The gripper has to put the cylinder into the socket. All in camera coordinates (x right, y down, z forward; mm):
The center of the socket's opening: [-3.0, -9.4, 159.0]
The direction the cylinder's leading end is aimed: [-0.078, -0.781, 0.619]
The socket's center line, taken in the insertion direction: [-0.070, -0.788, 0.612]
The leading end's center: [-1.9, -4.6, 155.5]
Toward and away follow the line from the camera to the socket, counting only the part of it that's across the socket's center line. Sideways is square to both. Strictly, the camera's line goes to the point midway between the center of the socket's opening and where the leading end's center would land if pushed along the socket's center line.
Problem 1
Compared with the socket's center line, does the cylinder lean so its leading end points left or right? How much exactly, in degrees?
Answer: left, 0.5°
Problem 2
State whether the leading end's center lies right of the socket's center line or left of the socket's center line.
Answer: right
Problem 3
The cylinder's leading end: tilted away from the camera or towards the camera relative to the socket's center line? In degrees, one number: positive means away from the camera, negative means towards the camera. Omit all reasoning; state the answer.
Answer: 0.6
